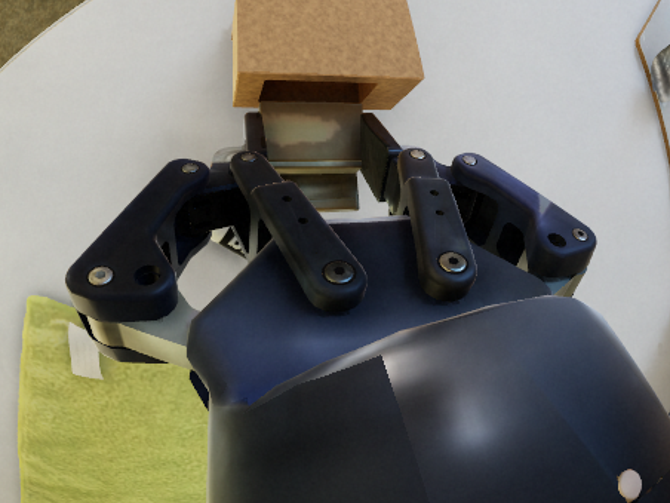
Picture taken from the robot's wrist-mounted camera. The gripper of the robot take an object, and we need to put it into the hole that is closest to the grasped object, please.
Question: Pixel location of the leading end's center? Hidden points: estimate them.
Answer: (307, 110)
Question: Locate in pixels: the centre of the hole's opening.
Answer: (316, 93)
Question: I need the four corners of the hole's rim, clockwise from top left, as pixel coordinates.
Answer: (264, 79), (378, 83), (360, 104), (257, 102)
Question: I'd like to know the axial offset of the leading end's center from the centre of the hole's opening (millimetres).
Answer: 3.5 mm
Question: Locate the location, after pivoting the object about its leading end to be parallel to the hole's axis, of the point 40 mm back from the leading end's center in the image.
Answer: (313, 204)
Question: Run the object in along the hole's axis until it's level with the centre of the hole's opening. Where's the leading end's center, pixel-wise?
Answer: (307, 102)
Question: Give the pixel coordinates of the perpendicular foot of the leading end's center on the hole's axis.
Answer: (317, 101)
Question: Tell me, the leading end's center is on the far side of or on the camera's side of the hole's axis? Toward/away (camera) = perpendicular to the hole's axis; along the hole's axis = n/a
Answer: far side
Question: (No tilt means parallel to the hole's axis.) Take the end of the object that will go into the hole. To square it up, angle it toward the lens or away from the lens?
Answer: Toward the lens
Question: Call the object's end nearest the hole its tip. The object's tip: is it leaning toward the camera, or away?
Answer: away
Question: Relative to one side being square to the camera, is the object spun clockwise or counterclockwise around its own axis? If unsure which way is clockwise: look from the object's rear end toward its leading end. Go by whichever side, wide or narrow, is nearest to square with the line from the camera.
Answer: clockwise
